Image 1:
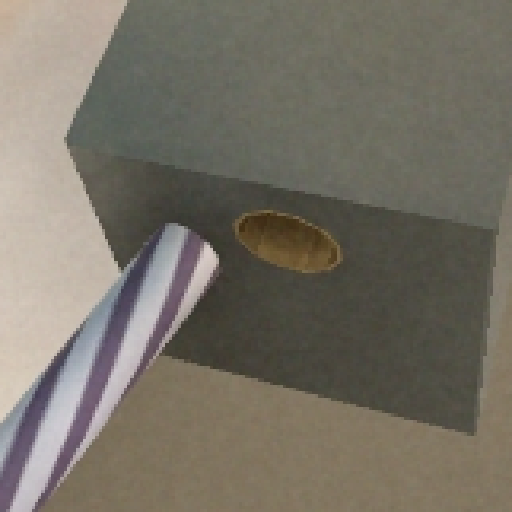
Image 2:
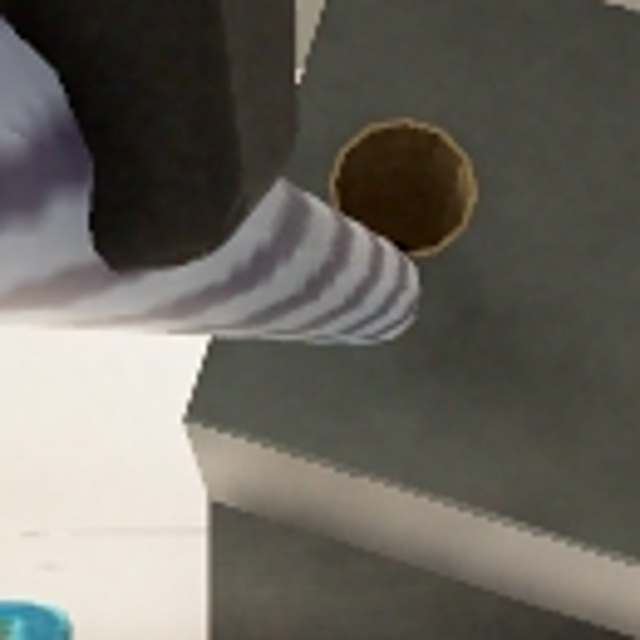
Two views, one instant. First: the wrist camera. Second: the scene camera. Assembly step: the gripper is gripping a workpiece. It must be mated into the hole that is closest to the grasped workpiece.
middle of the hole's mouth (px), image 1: (287, 242)
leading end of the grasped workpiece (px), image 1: (190, 248)
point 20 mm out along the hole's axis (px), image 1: (223, 434)
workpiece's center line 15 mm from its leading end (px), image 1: (99, 364)
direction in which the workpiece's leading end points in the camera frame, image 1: [0.58, -0.68, 0.45]
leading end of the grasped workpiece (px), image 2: (368, 291)
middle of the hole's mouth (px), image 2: (402, 188)
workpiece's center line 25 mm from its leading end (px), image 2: (314, 275)
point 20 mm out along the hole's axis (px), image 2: (425, 90)
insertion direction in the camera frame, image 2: [0.00, 0.18, 0.98]
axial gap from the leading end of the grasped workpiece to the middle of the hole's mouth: 2.8 mm
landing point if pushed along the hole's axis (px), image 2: (367, 301)
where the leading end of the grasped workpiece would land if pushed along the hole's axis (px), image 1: (199, 224)
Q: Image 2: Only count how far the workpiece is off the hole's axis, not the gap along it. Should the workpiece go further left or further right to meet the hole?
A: right
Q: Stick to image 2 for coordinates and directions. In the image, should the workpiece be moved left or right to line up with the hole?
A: Right
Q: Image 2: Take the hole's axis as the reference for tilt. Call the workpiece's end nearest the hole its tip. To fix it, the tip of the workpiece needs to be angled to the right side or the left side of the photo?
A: It needs to be angled to the left side.
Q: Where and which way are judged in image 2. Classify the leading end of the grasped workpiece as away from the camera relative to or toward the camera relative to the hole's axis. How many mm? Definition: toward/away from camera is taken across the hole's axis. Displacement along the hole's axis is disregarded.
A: 8.9 mm toward
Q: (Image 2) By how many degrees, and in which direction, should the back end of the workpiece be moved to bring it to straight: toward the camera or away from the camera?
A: 13.8°, away from the camera
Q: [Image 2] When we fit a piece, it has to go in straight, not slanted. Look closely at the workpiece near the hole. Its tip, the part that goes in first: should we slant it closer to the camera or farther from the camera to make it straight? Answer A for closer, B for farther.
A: A
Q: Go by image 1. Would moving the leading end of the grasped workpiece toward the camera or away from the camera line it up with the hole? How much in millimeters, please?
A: 2.6 mm toward
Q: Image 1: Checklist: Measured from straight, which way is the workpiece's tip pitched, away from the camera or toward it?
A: The tip is pitched 1.7° away from the camera.
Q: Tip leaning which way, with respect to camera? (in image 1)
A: Away from the camera.
